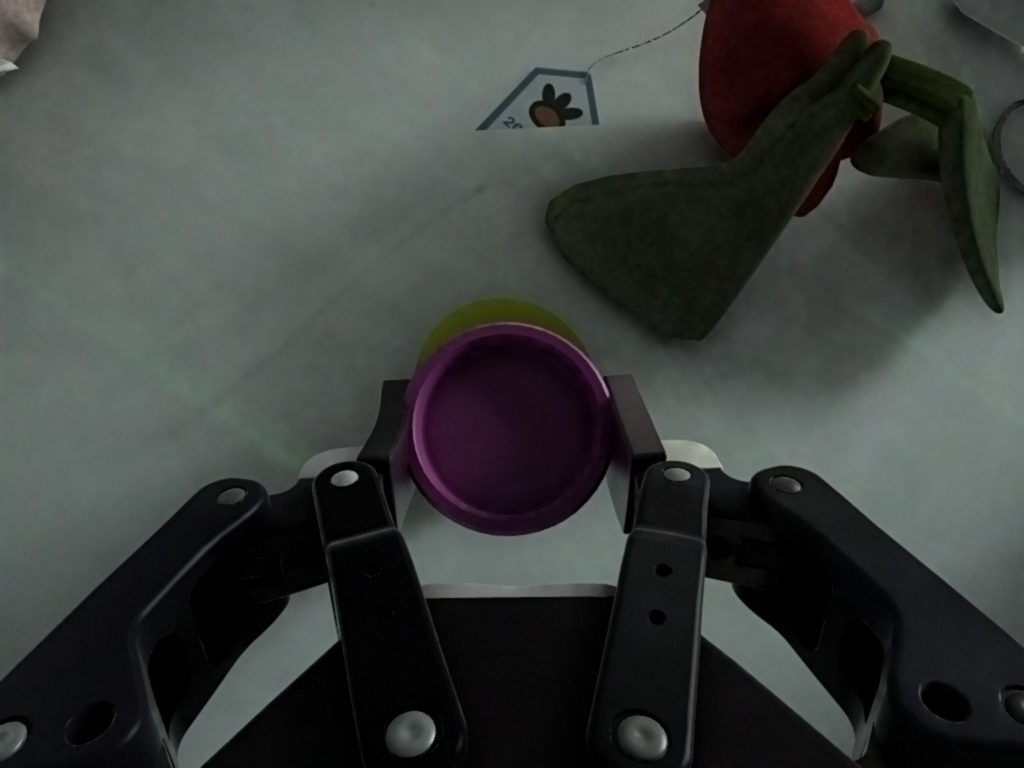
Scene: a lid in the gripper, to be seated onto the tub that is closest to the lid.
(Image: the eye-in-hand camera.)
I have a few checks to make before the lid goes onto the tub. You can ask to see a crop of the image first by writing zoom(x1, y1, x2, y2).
zoom(280, 230, 740, 690)
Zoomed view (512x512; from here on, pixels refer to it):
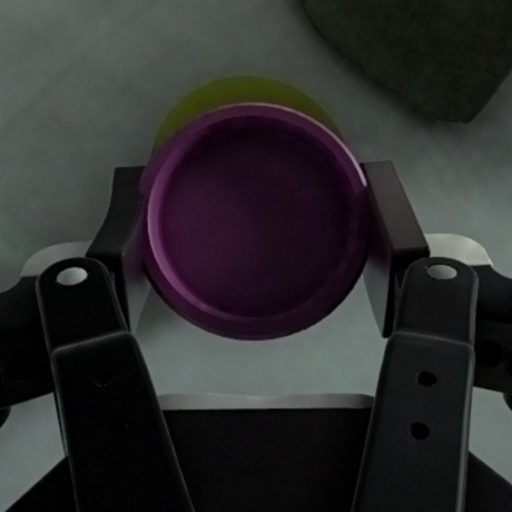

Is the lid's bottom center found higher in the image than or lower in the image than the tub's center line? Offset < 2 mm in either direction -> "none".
lower

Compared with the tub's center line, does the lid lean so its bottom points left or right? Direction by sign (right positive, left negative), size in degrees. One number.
10

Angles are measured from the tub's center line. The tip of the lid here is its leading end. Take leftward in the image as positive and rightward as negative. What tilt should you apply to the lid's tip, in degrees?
10°
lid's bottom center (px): (253, 221)
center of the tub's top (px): (253, 172)
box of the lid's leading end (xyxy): [137, 111, 369, 340]
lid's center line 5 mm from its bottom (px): (254, 216)
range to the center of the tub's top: 16.9 cm
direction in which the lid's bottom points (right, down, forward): [-0.02, 0.25, 0.97]
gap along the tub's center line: 5.2 mm
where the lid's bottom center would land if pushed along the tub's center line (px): (249, 226)
